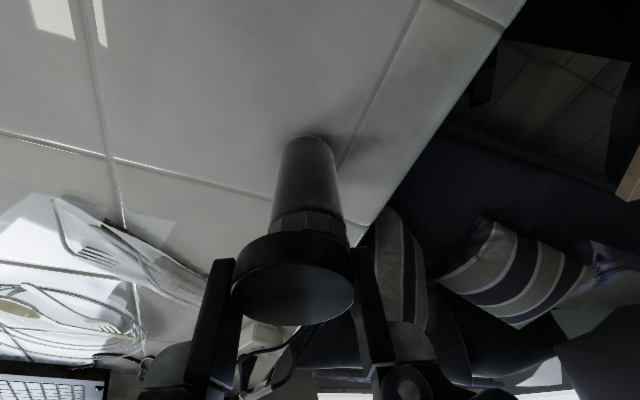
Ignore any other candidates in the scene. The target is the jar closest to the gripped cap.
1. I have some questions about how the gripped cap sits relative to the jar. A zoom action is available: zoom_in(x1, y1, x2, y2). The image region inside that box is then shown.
zoom_in(180, 130, 400, 350)
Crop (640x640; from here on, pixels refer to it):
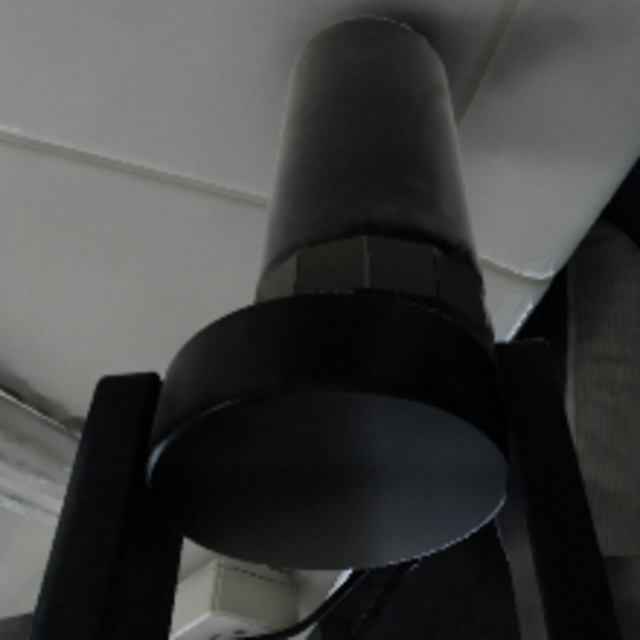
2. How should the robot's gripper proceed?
Move the gripped cap 5.2 mm right and 7.3 mm away from the camera. Then push it straight on.
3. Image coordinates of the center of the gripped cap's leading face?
(335, 403)
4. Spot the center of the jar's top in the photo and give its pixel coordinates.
(371, 378)
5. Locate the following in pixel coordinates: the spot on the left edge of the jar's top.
(239, 378)
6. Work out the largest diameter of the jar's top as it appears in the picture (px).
257 px
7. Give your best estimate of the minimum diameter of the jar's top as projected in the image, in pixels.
161 px
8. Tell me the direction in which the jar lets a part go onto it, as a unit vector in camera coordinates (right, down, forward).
[-0.05, -0.63, 0.77]
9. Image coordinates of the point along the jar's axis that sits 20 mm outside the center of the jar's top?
(372, 502)
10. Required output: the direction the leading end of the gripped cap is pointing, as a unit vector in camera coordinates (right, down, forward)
[-0.06, -0.65, 0.76]
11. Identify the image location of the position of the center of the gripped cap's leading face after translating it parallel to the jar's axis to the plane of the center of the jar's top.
(337, 347)
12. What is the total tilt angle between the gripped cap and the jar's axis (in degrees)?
2 degrees
